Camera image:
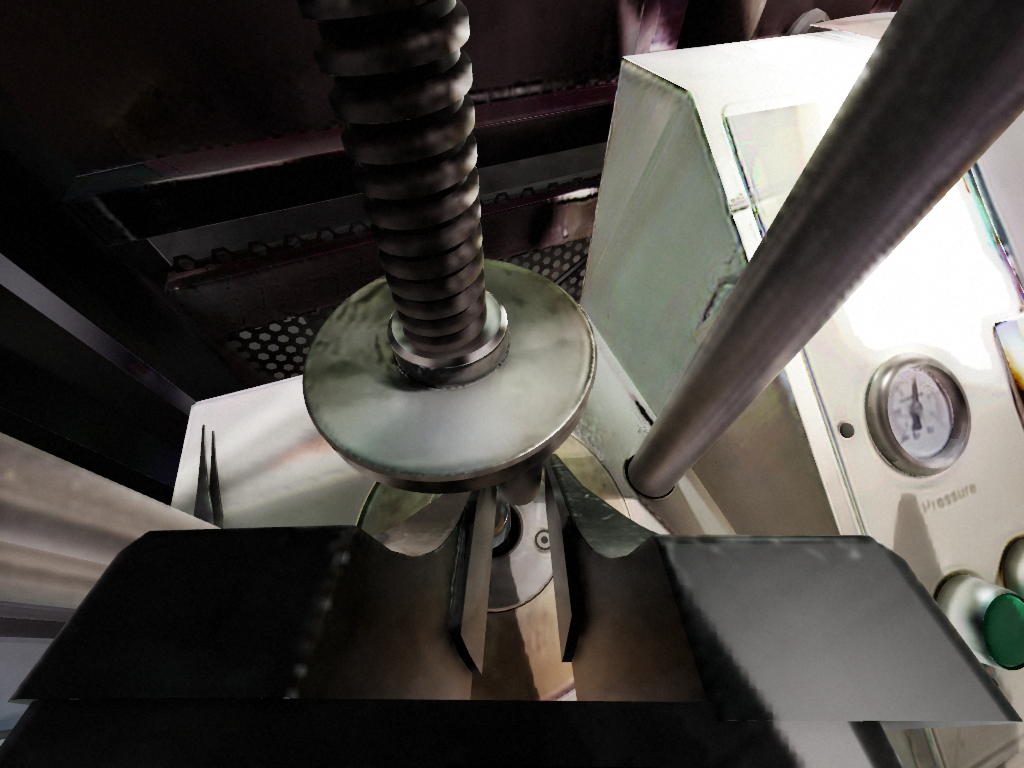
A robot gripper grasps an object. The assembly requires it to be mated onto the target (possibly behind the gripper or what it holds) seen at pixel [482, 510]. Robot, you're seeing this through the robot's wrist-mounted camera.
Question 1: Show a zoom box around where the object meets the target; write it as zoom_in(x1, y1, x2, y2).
zoom_in(390, 410, 580, 600)
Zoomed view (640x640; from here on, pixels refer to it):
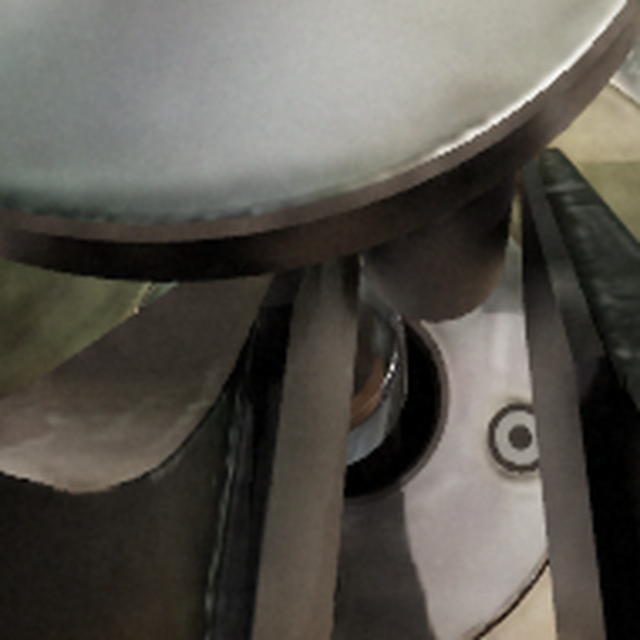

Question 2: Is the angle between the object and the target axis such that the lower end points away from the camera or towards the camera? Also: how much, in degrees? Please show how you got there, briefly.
Lower end at (434, 251)
10 mm back along its center line: (433, 226)
If it were straight, that would be at (434, 219)
The difference has a component of 6.9 px towards the camera
At about 8.05 px/mm, that's 6.9 / 8.05 = 0.9 mm
Its rear end leans asin(0.9 / 10) = 5° that way, so its lower end points away from the camera
So: Away, 5°

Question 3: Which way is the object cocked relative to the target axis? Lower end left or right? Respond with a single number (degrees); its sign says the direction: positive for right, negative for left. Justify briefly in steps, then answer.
Lower end at (434, 251)
10 mm back along its center line: (433, 226)
If it were straight, that would be at (434, 219)
The difference has a component of 1.9 px left
At about 8.41 px/mm, that's 1.9 / 8.41 = 0.2 mm
Its rear end leans asin(0.2 / 10) = 1° that way, so its lower end points right
So: 1

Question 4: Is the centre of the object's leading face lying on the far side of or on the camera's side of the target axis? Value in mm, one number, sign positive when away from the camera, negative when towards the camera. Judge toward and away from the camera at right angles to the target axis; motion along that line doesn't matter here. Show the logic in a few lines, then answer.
Lower end at (434, 251), target at (310, 340)
Gap along the axis ≈ 11.0 mm
Pushed straight on, it lands at (433, 282)
Its miss has a component of 40.3 px away from the camera
Scale that way ≈ 7.59 px/mm
Offset = 40.3 / 7.59 = 5.3 mm
So: 5.3

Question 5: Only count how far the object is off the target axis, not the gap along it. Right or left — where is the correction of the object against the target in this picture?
Left

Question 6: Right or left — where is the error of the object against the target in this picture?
Right

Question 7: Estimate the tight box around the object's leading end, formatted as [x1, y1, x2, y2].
[362, 181, 505, 324]

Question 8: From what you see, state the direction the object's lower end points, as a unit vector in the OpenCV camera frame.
[0.03, 0.52, 0.85]

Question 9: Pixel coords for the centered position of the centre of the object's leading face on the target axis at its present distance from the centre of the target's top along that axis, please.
(302, 311)

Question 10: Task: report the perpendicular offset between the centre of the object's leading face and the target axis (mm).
17.8 mm

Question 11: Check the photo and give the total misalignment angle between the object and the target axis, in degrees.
5°
